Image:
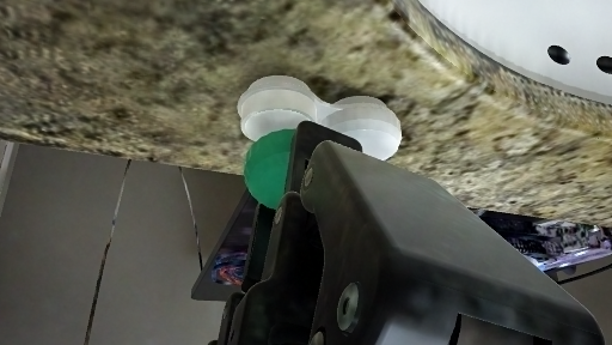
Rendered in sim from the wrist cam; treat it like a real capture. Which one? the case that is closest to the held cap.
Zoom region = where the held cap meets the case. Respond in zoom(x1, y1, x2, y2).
zoom(190, 50, 380, 240)
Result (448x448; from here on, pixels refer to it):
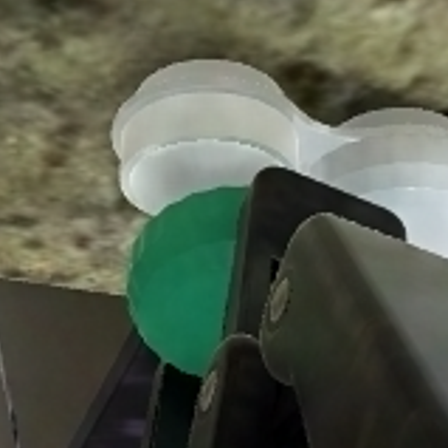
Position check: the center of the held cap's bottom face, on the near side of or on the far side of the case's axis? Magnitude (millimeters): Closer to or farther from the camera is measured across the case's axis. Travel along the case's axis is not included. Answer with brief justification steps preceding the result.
Leading end at (240, 269), case at (209, 184)
Gap along the axis ≈ 15.7 mm
Pushed straight on, it lands at (240, 173)
Its miss has a component of 11.1 px to the near side
Scale that way ≈ 3.49 px/mm
Offset = 11.1 / 3.49 = 3.2 mm
=> 3.2 mm to the near side
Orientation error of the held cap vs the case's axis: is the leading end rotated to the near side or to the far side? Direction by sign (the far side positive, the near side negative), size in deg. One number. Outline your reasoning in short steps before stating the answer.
If it were straight, the held cap would be seen about 63° from end-on
It's seen about 45° from end-on
Its rear end leans 63 - 45 = 18° to the near side, so its leading end points to the far side
=> 18
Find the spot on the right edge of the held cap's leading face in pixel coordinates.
(353, 268)
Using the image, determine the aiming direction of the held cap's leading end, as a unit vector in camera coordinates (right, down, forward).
[-0.04, -0.72, 0.70]
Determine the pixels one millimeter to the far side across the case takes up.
3.4
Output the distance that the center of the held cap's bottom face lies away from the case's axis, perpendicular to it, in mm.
5.5
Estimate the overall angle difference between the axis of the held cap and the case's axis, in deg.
19
